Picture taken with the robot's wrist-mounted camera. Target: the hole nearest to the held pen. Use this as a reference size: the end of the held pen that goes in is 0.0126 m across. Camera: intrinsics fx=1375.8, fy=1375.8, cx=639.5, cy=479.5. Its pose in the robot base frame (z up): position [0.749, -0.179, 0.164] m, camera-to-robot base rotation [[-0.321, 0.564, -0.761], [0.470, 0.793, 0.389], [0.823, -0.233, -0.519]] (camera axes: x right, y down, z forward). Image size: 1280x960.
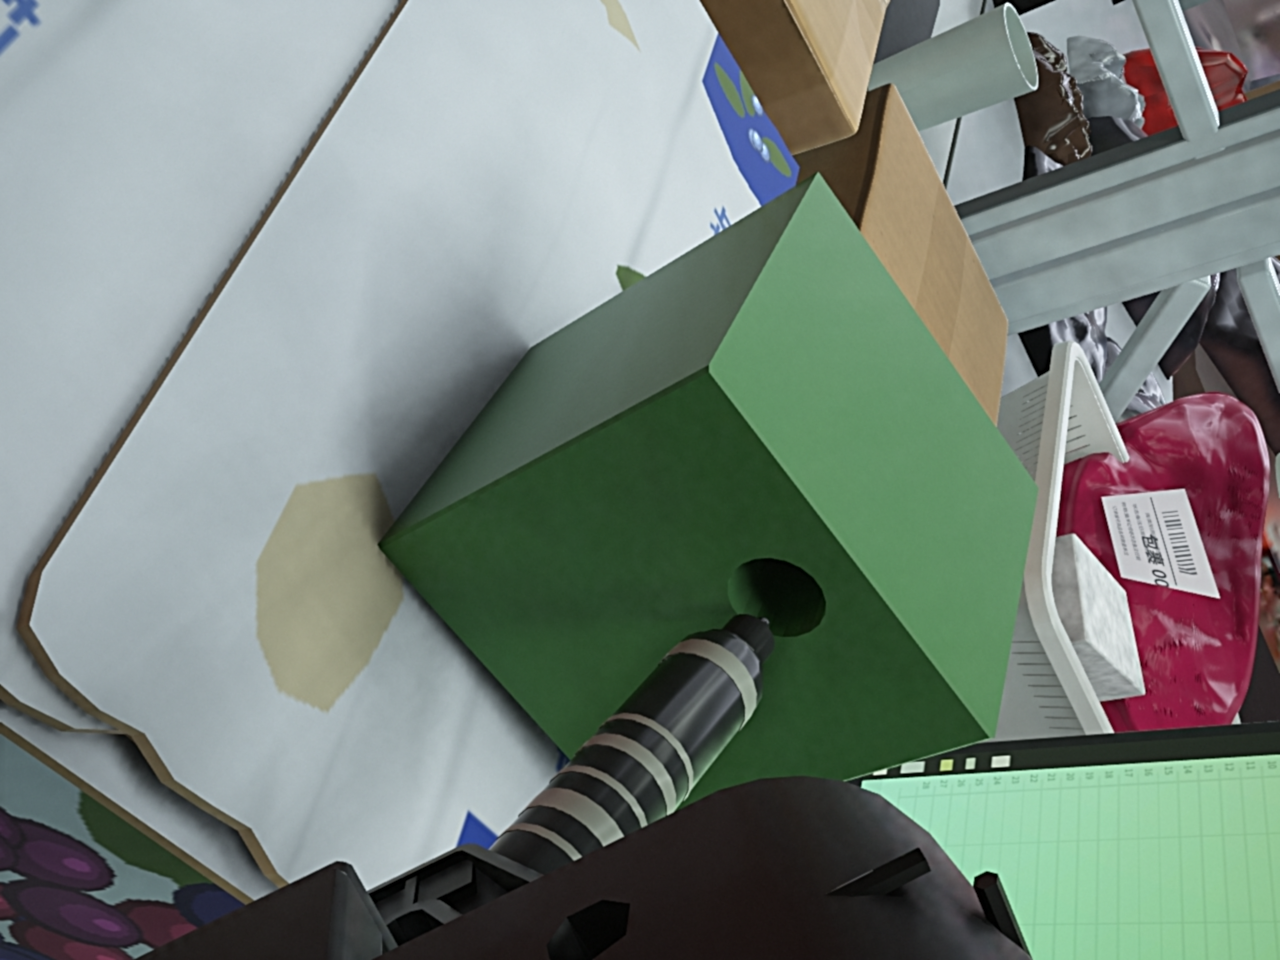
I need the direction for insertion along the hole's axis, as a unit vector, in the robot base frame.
[-1.00, 0.00, 0.00]

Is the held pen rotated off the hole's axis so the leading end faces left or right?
right

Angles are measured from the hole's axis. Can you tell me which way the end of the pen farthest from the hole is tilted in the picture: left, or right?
Left

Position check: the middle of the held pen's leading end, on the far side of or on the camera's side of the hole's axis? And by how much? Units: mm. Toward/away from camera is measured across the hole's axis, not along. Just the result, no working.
2.6 mm to the far side

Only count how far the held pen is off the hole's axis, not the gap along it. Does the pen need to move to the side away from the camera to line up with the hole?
No

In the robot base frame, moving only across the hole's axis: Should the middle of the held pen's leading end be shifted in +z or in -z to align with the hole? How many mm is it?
2.0 mm +z

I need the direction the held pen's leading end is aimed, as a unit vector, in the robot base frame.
[-0.97, 0.18, 0.14]

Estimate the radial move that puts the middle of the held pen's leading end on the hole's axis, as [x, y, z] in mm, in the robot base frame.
[0.0, -1.7, 2.0]

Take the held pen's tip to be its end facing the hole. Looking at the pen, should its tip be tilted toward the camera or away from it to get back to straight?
toward

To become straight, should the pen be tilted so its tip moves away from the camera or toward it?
It should be tilted so its tip moves toward the camera.

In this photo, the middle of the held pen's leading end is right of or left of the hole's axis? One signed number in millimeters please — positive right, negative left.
-0.4

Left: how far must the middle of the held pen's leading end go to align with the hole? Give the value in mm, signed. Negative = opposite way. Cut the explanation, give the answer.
-0.4

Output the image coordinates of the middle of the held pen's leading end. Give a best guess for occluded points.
(764, 620)

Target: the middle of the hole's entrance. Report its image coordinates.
(776, 598)

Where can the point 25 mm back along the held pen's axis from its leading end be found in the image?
(671, 729)

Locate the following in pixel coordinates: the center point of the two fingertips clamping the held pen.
(463, 954)

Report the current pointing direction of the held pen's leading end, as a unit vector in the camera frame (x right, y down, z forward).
[0.51, -0.44, 0.74]

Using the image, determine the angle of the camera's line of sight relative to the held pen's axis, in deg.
42.7

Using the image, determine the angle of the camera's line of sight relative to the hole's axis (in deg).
42.4

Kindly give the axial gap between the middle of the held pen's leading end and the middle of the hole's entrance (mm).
1.9

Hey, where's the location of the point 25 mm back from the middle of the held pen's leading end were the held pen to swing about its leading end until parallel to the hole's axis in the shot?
(711, 756)

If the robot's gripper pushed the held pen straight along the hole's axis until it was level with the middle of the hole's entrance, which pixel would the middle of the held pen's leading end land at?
(768, 610)
